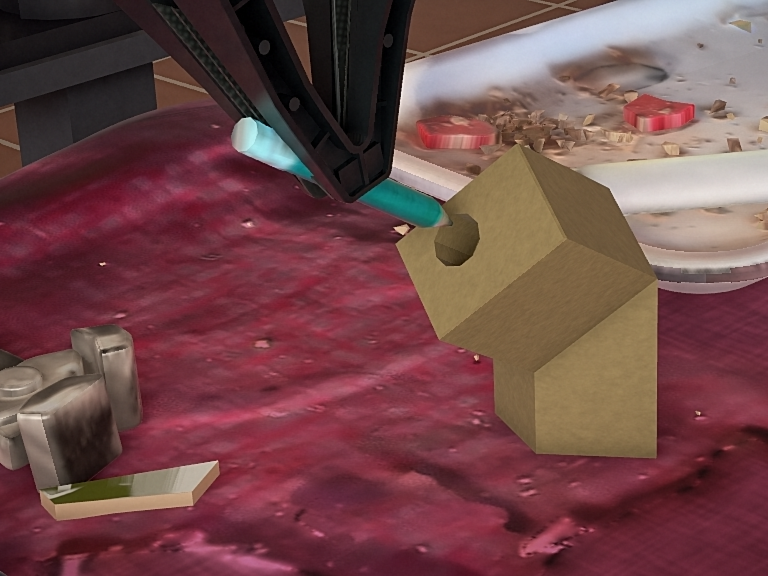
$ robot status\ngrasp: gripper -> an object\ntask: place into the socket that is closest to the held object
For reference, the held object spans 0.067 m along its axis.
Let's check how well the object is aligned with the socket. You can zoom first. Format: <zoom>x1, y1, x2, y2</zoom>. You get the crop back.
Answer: <zoom>310, 140, 480, 310</zoom>
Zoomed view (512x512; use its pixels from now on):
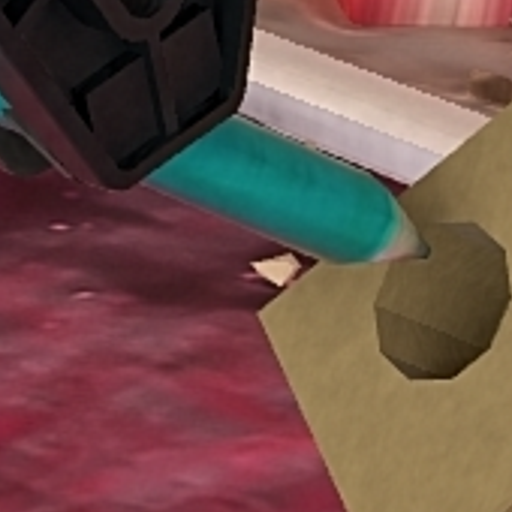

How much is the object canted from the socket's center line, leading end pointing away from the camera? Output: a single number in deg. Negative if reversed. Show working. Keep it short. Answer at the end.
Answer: Leading end at [426, 252]
20 mm back along its center line: [255, 179]
If it were straight, that would be at [258, 182]
The difference has a component of 4.5 px away from the camera
At about 10.64 px/mm, that's 4.5 / 10.64 = 0.4 mm
Its back end leans asin(0.4 / 20) = 1° that way, so its leading end points towards the camera
Answer: -1

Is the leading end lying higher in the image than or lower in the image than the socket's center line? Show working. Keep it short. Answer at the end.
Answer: Leading end at [426, 252], socket at [442, 301]
Gap along the axis ≈ 0.8 mm
Pushed straight in, it lands at [432, 255]
Its miss has a component of 38.5 px up in the image
Scale that way ≈ 13.74 px/mm
Offset = 38.5 / 13.74 = 2.8 mm
Answer: higher

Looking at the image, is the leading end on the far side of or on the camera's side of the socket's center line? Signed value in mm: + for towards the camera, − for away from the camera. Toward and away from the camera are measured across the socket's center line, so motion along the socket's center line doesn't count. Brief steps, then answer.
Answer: Leading end at [426, 252], socket at [442, 301]
Gap along the axis ≈ 0.8 mm
Pushed straight in, it lands at [432, 255]
Its miss has a component of 26.6 px away from the camera
Scale that way ≈ 10.59 px/mm
Offset = 26.6 / 10.59 = 2.5 mm
Answer: -2.5

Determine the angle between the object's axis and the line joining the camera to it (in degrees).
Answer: 41
